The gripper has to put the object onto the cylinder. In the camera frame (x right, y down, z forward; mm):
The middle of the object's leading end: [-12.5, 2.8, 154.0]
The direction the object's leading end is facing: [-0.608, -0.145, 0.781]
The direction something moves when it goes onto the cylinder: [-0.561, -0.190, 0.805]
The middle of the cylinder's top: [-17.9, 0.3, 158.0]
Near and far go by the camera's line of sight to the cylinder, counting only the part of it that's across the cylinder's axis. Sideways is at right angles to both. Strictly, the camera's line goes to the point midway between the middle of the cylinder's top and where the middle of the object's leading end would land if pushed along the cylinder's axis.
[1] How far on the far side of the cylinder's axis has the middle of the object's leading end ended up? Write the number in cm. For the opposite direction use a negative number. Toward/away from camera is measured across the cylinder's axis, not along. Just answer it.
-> 0.24
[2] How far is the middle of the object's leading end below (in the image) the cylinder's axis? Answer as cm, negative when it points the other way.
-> 0.05
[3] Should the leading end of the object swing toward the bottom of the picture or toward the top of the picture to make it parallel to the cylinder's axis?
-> Up
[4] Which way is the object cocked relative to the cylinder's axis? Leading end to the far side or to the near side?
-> Near side
